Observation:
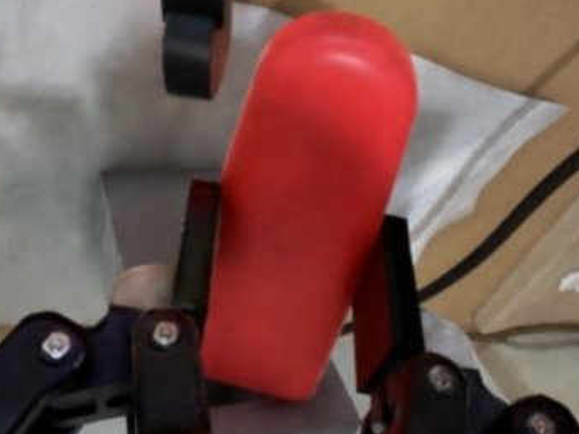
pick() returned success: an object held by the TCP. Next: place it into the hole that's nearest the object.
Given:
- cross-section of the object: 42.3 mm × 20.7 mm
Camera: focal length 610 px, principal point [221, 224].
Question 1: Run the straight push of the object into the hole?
No. Twist the object 28° counterclockwise, as seen from its tail end. Then guide it straight in.

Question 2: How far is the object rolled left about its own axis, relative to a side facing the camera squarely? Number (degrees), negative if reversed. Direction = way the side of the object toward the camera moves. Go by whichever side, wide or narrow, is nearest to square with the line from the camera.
-4

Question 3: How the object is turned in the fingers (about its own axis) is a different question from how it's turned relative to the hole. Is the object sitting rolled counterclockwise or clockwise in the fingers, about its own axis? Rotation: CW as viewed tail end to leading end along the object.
Clockwise

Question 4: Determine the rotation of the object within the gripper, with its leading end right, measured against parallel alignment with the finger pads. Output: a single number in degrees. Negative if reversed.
1

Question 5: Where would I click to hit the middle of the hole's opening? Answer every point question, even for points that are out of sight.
[245, 370]

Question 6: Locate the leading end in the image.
[248, 360]

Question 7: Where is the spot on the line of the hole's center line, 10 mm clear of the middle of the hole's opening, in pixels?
[252, 350]

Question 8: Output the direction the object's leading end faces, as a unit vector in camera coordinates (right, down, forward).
[-0.16, 0.76, 0.63]

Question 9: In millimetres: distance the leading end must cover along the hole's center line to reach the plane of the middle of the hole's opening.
4.8 mm

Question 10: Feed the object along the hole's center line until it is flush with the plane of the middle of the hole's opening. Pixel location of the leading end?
[245, 369]
